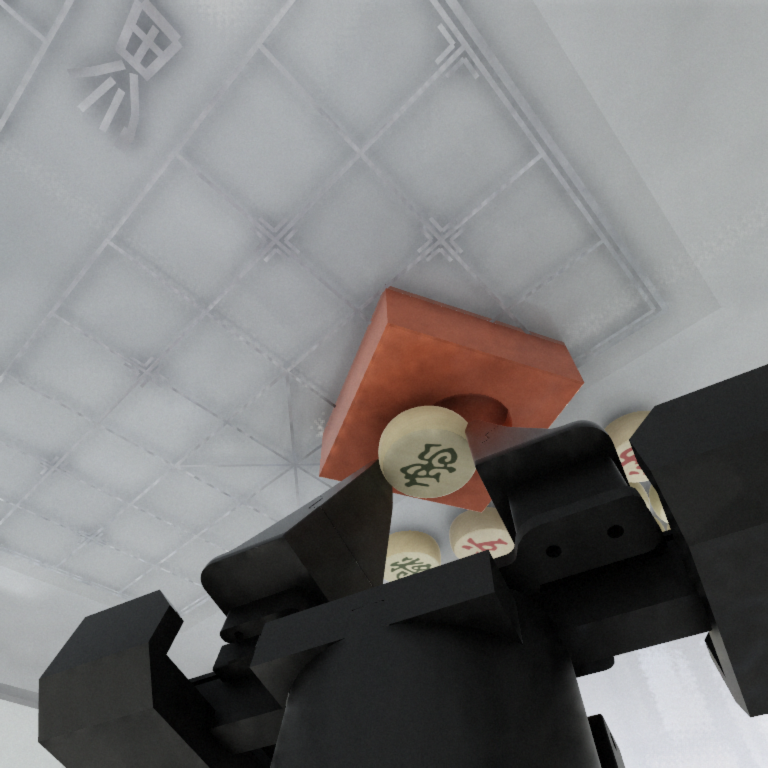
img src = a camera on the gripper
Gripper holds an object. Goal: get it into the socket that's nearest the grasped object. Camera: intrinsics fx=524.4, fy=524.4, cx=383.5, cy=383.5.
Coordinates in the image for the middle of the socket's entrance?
(464, 429)
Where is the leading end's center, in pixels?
(426, 441)
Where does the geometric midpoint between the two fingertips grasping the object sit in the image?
(430, 447)
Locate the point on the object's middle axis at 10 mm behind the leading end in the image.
(428, 459)
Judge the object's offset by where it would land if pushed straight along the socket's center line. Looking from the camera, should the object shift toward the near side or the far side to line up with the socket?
Far side
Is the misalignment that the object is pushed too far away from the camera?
No
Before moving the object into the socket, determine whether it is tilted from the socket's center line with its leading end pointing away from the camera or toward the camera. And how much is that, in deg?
5° away
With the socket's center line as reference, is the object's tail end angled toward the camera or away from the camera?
toward
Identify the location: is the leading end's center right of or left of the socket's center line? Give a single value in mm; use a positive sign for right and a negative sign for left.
-14.9
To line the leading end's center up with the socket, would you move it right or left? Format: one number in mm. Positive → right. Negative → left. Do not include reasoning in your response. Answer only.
14.9
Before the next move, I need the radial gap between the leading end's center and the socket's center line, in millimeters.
15.1
